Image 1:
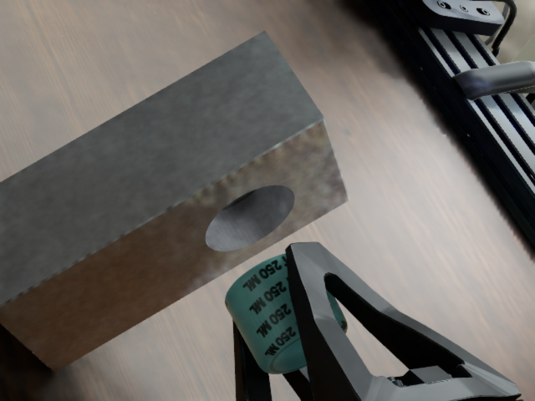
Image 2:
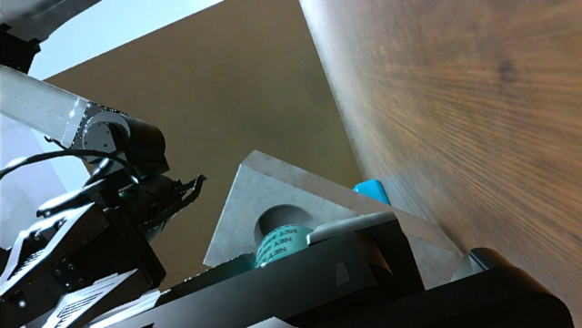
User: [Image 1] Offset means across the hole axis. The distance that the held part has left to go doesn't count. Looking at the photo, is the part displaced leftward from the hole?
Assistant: Yes

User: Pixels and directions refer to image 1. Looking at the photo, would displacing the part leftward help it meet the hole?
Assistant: No

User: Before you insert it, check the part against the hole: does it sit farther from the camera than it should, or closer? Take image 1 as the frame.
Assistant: Farther

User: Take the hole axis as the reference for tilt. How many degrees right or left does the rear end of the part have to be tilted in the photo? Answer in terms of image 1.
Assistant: 3° right.
